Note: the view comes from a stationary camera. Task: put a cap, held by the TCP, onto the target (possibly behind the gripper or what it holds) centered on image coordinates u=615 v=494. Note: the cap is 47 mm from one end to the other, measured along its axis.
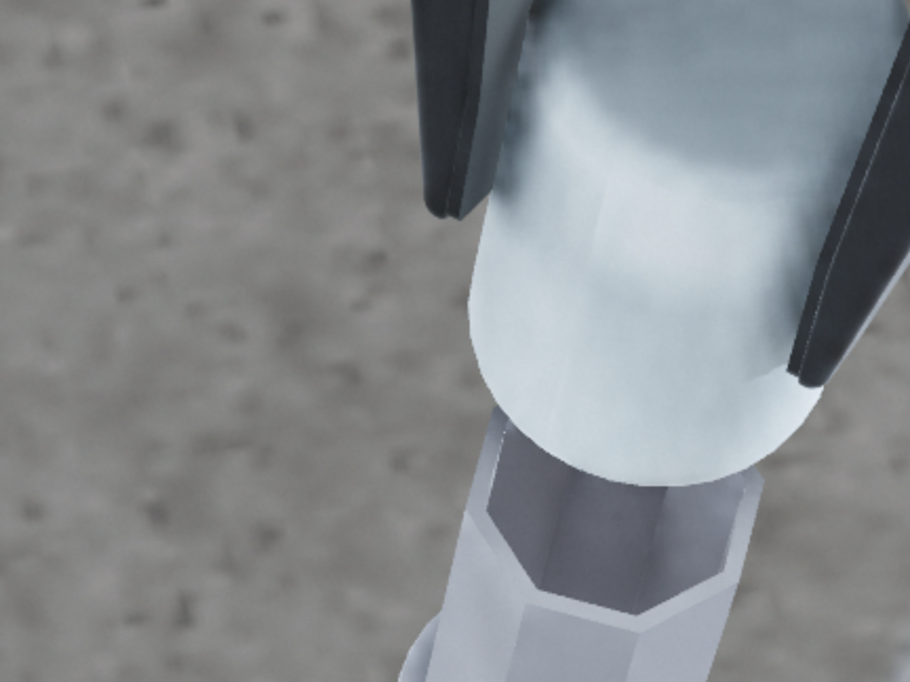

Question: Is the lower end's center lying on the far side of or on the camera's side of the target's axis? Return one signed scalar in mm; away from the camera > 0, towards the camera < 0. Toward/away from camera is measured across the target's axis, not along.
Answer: 12.4

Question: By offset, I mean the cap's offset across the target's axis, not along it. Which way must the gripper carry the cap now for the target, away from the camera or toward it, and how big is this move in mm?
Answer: Toward the camera, 12.4 mm.

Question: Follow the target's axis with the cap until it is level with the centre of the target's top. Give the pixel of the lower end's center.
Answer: (641, 362)

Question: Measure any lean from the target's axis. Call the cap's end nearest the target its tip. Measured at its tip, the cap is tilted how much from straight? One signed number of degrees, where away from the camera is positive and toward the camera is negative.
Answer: -4°

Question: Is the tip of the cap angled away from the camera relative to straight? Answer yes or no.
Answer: no

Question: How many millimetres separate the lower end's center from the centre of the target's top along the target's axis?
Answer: 4.4 mm

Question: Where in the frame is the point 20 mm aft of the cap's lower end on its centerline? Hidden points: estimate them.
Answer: (680, 210)

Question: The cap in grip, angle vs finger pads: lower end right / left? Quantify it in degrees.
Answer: 0°

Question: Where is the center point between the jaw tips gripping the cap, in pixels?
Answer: (647, 290)

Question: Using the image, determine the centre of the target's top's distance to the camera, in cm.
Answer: 53.7 cm
